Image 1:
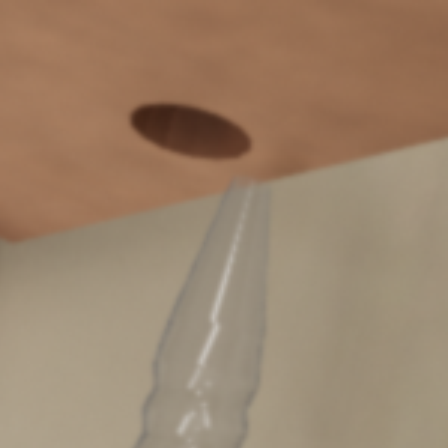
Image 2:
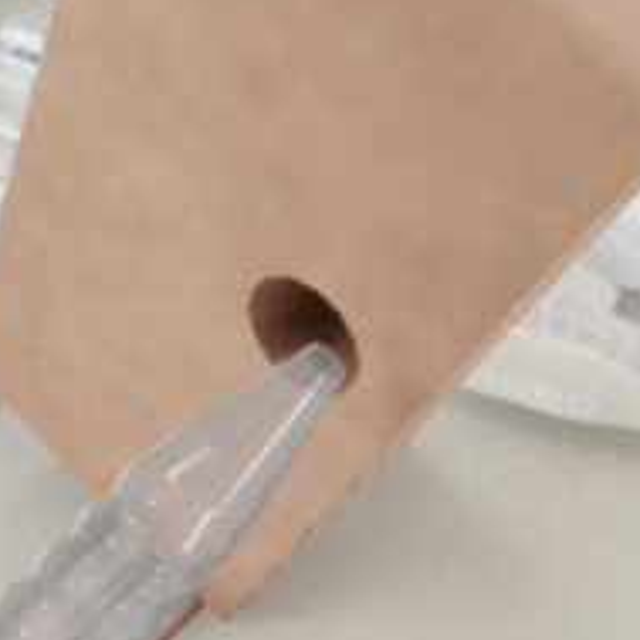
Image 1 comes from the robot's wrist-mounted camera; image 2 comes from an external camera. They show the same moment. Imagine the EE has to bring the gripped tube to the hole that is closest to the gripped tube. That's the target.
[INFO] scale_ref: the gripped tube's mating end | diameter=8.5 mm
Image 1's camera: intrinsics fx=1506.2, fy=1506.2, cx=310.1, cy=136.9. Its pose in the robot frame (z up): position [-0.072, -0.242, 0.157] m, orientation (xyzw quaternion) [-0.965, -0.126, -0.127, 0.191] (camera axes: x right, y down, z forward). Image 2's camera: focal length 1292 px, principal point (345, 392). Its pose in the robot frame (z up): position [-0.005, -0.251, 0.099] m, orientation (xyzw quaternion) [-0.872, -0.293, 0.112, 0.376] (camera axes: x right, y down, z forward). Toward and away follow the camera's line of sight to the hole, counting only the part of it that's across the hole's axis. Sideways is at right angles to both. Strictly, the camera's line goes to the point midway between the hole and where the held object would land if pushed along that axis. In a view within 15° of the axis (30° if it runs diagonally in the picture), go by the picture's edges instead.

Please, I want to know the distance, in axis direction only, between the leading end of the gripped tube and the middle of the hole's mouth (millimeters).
4.8 mm
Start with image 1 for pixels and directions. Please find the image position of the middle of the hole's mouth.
(190, 132)
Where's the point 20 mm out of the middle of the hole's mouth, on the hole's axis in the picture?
(139, 333)
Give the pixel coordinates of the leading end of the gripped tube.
(251, 183)
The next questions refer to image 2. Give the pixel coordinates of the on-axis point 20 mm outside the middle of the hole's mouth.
(138, 476)
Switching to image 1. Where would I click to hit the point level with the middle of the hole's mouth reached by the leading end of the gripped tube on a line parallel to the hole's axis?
(262, 136)
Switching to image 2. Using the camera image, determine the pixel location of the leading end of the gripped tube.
(326, 361)
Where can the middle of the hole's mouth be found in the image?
(302, 337)
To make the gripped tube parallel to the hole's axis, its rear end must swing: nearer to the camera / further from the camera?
nearer
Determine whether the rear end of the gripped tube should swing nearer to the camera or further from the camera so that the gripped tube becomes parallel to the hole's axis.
nearer
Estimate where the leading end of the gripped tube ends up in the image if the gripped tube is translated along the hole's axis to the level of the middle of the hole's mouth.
(362, 329)
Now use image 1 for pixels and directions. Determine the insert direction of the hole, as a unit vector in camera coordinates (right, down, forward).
[0.20, -0.89, 0.40]
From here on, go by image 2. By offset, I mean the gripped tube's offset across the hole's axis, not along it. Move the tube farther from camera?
Yes
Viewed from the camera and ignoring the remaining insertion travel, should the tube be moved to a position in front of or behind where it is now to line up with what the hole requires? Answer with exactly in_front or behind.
behind
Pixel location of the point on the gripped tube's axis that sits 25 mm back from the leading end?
(106, 585)
